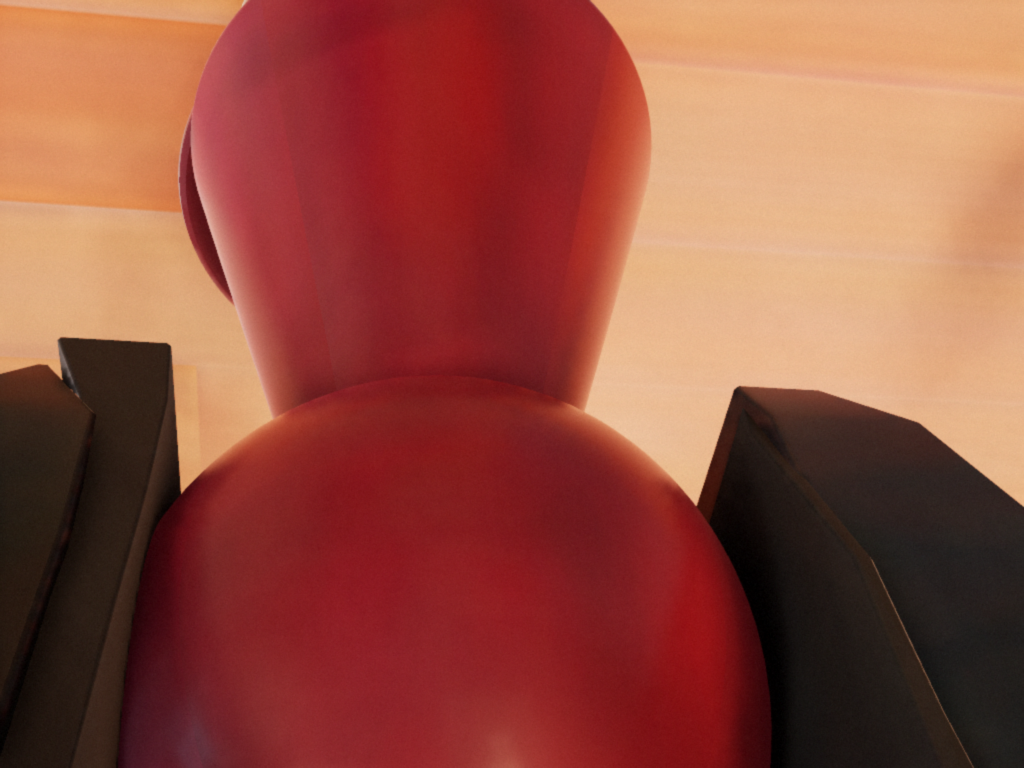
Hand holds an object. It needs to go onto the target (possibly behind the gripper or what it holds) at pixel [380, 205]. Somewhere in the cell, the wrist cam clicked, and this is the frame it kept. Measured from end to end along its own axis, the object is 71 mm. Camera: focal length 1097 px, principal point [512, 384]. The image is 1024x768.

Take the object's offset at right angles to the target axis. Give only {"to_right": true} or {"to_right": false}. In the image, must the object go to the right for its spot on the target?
{"to_right": false}
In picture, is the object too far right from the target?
Yes
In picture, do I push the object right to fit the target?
No
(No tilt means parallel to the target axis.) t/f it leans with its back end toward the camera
false
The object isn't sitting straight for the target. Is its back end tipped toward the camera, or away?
Away
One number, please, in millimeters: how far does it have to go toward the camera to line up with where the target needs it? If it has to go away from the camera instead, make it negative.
-11.3 mm
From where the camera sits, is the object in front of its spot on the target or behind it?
in front
